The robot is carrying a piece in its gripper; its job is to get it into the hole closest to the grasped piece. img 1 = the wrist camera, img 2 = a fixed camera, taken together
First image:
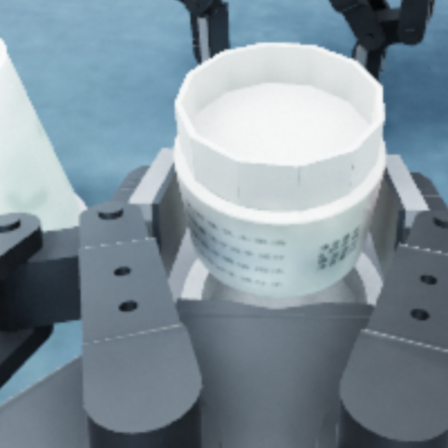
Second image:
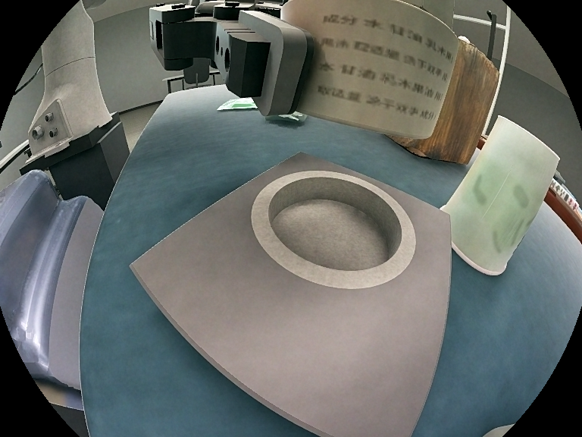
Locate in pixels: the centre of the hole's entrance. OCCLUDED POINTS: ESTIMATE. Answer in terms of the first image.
[284, 295]
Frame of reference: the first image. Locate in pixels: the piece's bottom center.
[278, 225]
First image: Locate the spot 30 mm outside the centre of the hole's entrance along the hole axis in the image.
[286, 233]
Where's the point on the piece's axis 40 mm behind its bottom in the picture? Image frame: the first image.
[280, 109]
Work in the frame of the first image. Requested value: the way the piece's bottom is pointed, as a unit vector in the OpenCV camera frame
[-0.01, 0.78, 0.63]
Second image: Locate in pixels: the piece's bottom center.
[357, 111]
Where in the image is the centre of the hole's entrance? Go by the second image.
[338, 212]
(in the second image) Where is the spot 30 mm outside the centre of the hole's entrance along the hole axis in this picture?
[356, 139]
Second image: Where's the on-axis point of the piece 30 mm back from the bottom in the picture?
[370, 22]
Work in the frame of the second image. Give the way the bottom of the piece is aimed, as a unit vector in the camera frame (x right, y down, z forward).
[-0.07, 0.75, 0.66]
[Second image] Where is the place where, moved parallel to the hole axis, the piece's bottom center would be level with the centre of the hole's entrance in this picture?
[336, 205]
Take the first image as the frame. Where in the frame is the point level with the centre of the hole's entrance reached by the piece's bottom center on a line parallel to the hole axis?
[276, 306]
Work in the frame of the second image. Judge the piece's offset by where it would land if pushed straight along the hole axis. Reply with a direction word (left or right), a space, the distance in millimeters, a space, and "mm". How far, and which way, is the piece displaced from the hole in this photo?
left 1.5 mm
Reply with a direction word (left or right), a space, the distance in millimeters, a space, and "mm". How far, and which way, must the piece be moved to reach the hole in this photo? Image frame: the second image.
right 1.5 mm
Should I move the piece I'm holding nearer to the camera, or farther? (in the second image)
I should move it nearer.
